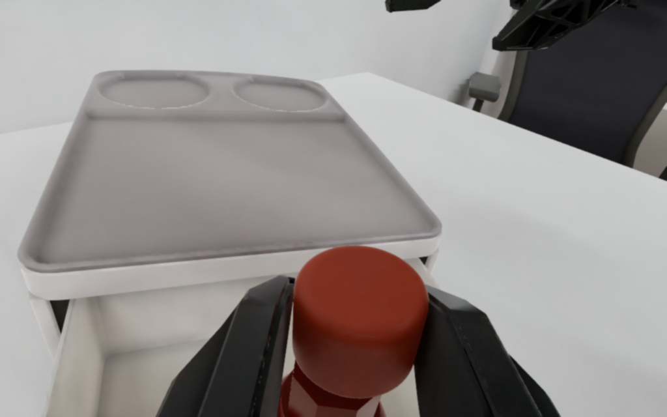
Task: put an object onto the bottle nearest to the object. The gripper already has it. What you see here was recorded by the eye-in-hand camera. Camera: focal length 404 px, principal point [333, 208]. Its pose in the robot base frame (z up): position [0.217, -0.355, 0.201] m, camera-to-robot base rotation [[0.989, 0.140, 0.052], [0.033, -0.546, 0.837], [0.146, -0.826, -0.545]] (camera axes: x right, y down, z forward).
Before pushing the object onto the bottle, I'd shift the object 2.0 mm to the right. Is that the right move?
No. That move goes the wrong way. Tilt the object's tail end 4° to the right, pivoting on its bottom. Move the object 2.0 mm to the left. Then slide it straight on.
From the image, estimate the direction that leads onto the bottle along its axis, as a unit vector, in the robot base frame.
[0.00, 0.00, -1.00]
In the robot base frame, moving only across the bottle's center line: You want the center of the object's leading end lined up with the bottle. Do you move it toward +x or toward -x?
-x
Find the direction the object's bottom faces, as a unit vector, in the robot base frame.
[0.07, -0.01, -1.00]
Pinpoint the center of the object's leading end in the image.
[353, 342]
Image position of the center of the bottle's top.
[339, 364]
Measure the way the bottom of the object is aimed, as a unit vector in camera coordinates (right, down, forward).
[-0.07, 0.84, 0.54]
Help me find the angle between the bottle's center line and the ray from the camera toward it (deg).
37°
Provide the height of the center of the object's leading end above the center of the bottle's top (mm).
9.8 mm
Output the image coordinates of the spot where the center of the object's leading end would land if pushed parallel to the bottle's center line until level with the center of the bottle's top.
[347, 366]
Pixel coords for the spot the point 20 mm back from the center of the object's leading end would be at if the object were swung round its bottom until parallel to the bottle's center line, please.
[369, 284]
